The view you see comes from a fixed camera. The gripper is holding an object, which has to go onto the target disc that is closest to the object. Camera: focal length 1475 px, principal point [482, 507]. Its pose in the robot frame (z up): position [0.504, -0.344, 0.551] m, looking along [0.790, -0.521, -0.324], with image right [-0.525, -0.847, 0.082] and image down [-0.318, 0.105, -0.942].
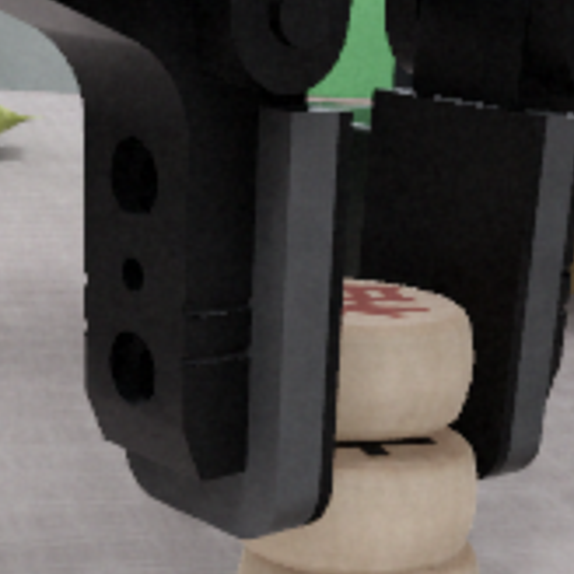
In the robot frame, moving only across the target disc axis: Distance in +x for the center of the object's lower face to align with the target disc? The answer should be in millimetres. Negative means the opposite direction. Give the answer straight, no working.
-2.5
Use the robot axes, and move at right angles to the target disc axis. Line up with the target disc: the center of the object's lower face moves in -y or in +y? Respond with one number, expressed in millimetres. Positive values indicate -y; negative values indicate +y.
0.3
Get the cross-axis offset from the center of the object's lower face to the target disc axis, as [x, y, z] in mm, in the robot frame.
[-2.5, -0.3, 0.0]
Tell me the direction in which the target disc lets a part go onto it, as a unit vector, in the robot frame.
[0.00, 0.00, -1.00]
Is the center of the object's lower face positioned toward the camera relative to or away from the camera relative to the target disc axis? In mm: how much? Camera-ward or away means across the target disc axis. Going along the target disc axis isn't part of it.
2.1 mm away
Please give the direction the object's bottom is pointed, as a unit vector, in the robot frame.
[0.02, 0.00, -1.00]
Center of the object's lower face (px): [343, 407]
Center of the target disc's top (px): [356, 434]
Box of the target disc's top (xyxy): [238, 403, 473, 471]
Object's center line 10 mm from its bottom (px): [350, 308]
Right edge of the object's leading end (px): [461, 416]
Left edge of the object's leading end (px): [223, 399]
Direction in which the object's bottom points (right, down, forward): [-0.09, 0.94, 0.34]
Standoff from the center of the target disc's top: 2.1 mm
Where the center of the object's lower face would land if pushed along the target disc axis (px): [342, 428]
